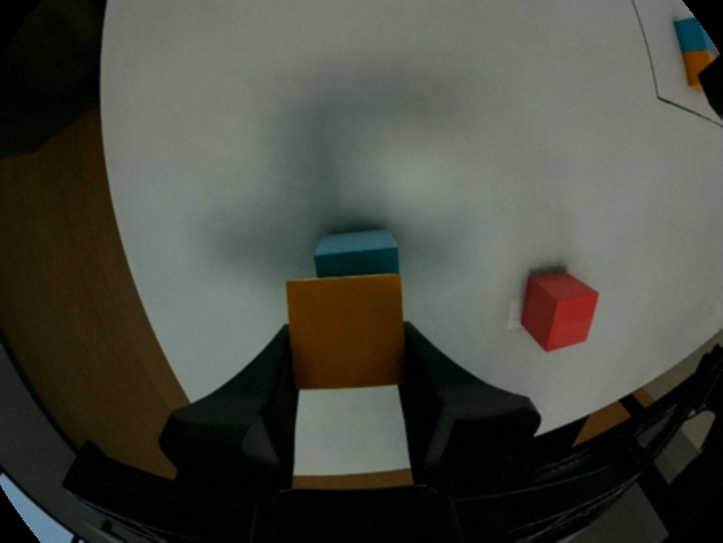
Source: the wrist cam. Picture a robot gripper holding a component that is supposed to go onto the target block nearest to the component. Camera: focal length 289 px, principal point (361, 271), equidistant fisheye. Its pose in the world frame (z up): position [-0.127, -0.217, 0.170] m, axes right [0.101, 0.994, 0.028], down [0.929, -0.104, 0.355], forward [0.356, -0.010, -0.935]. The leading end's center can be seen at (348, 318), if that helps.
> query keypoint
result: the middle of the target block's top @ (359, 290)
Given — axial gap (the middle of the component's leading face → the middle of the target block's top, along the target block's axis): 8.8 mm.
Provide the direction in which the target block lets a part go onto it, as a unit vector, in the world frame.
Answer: [0.00, 0.00, -1.00]
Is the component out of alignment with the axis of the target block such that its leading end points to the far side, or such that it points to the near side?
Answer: Far side
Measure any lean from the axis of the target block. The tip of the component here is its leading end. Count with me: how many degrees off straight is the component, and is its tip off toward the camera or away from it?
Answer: 21.2 degrees, away from the camera.
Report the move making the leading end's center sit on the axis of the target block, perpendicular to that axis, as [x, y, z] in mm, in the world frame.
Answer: [-10.0, 6.8, 0.0]
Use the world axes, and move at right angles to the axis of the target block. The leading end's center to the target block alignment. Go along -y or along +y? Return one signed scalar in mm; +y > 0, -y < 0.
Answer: 7
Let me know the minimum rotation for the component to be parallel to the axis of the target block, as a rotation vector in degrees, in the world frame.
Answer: [2, 21, 0]
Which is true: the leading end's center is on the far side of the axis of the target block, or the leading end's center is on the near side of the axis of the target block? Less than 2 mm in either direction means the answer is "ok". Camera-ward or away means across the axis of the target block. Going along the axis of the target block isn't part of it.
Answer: Far side
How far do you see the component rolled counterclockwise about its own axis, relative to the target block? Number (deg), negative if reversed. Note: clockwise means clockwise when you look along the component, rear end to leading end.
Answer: -3.2
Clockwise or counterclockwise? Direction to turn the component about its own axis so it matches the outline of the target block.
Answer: Counterclockwise
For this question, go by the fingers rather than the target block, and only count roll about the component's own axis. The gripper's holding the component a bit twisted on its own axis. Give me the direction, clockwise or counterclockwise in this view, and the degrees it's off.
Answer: Counterclockwise, 2.7°
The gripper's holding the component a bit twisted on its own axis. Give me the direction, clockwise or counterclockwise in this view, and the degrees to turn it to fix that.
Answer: Clockwise, 2.7°
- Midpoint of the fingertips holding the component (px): (348, 336)
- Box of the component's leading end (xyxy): [304, 273, 391, 359]
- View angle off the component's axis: 8.9 deg
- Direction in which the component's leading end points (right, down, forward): [-0.03, 0.01, 1.00]
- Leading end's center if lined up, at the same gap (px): (360, 298)
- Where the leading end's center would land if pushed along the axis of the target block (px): (348, 309)
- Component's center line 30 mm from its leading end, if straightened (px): (347, 355)
